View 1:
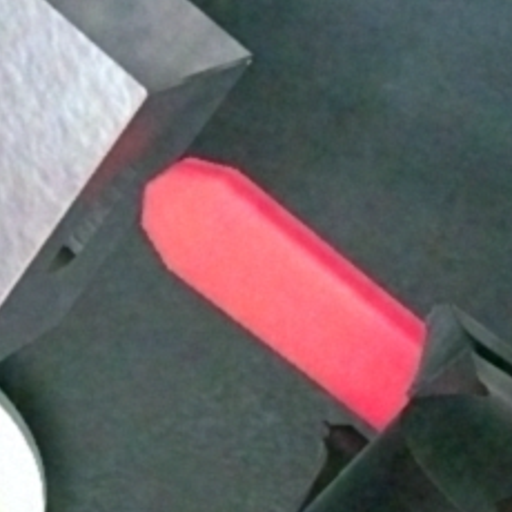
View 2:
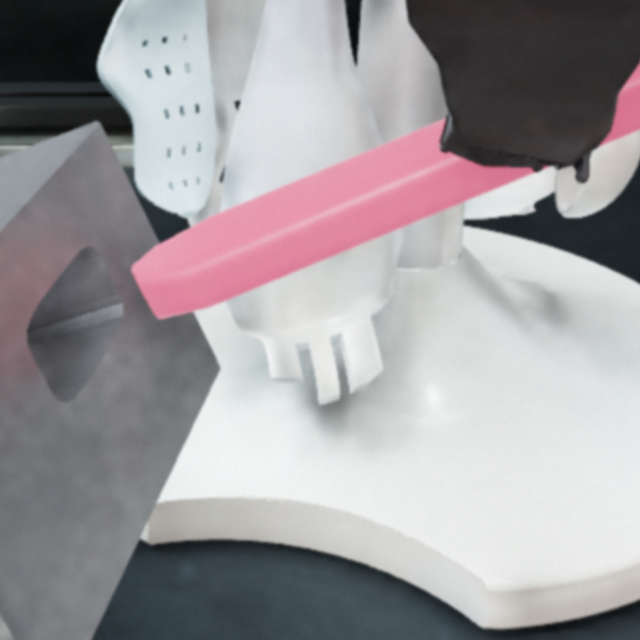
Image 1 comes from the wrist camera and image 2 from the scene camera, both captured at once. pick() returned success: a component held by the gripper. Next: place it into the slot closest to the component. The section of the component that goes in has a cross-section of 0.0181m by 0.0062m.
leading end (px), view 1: (157, 179)
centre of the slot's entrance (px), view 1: (94, 217)
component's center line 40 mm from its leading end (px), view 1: (369, 362)
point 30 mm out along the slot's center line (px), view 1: (242, 355)
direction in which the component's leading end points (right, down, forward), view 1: [-0.73, -0.62, 0.30]
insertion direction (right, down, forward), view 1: [-0.72, -0.64, 0.25]
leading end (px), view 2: (145, 285)
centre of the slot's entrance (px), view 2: (78, 321)
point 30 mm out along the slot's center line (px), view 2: (321, 246)
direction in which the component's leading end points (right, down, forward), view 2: [-0.86, 0.34, 0.39]
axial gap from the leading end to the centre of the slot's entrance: 3.9 mm
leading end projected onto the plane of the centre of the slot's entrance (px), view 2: (117, 293)
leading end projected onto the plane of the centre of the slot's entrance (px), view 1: (138, 161)
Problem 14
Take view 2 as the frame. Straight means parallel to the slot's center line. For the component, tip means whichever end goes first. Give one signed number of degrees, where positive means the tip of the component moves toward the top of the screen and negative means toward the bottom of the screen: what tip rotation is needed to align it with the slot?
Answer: 3
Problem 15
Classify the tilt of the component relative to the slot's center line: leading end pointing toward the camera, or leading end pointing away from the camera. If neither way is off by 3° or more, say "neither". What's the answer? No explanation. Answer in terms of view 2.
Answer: neither
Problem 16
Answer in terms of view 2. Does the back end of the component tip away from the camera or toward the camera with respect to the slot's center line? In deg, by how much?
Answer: away, 2°
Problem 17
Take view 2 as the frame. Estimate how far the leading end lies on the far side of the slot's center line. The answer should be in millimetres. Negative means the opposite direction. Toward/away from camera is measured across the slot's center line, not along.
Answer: 11.1
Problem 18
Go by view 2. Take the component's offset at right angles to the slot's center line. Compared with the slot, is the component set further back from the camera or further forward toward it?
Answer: Further back
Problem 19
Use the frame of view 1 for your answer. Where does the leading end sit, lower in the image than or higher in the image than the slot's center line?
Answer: higher
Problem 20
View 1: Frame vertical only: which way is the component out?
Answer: Toward the top
